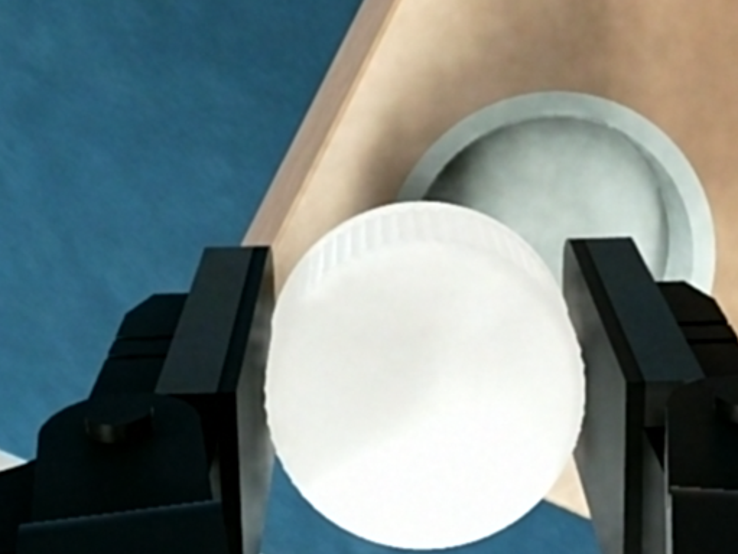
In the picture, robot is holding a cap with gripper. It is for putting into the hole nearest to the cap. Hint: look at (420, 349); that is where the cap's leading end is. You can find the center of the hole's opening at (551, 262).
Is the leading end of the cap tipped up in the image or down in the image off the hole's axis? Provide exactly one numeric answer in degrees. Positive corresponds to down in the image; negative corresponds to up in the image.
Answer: -1
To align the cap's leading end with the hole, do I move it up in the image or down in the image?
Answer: Up
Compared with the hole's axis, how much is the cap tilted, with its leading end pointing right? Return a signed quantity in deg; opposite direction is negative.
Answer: 8
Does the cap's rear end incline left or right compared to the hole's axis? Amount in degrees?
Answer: 8 degrees left
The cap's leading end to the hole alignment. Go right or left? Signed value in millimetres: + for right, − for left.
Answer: 21.1
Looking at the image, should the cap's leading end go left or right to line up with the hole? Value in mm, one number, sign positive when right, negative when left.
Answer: 21.1
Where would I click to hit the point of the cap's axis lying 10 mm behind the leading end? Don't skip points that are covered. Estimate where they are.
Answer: (424, 381)
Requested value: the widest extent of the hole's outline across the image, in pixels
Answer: 298
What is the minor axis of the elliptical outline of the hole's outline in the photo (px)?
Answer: 281
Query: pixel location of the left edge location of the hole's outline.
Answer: (404, 268)
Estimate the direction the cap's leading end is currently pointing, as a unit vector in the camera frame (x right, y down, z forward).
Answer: [-0.05, -0.10, 0.99]
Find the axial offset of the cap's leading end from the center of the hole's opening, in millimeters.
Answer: 24.9
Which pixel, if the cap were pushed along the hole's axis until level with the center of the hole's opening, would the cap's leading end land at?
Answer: (384, 291)
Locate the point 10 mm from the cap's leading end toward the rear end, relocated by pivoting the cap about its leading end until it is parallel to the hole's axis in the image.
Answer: (438, 378)
